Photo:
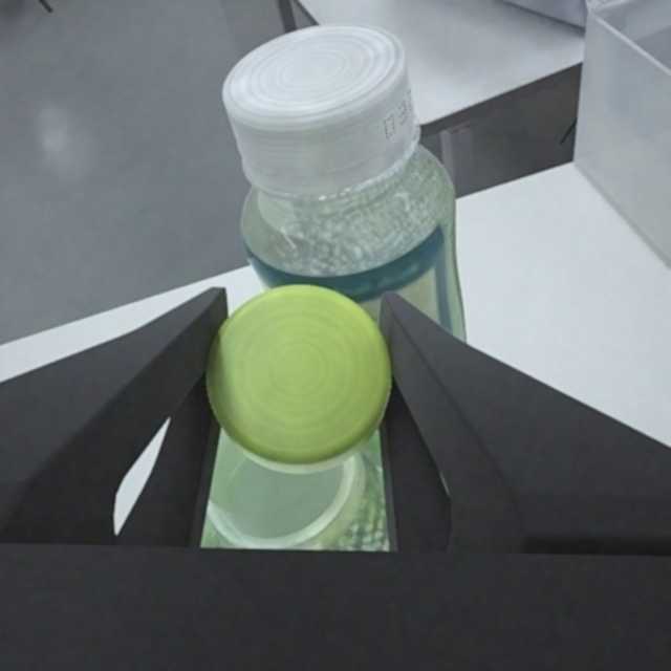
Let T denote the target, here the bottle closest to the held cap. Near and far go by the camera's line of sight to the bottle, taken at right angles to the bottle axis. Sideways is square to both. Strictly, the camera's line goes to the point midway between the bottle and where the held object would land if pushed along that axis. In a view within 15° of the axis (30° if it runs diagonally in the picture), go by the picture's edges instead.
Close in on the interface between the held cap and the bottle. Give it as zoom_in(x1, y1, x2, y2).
zoom_in(60, 210, 460, 610)
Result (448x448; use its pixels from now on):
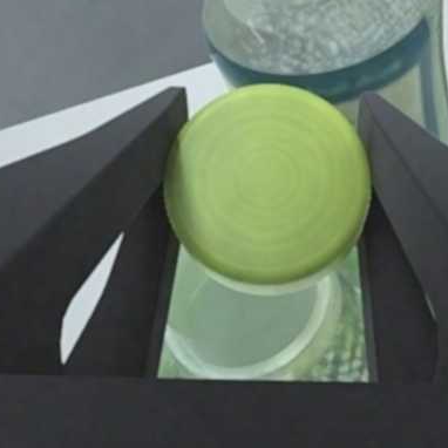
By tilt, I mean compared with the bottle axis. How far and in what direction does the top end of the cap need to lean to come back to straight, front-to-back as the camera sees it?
25.3° away from the camera
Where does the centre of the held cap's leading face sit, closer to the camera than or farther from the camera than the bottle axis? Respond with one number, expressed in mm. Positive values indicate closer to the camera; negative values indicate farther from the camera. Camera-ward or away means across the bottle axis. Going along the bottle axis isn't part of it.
-2
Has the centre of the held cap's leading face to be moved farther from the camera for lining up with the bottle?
No
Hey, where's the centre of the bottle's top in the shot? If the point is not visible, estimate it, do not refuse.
(225, 264)
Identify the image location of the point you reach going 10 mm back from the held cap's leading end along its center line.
(267, 181)
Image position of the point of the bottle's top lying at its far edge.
(200, 207)
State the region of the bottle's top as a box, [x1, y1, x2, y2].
[149, 198, 303, 340]
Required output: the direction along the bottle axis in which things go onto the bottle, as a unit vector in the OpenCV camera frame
[0.20, 0.63, 0.75]
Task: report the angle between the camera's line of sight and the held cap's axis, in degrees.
13.3 degrees
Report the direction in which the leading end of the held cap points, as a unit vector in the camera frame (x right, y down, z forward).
[-0.02, 0.30, 0.95]
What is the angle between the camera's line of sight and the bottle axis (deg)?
34.8 degrees
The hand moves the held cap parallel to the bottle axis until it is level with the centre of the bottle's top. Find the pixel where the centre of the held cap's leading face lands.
(281, 223)
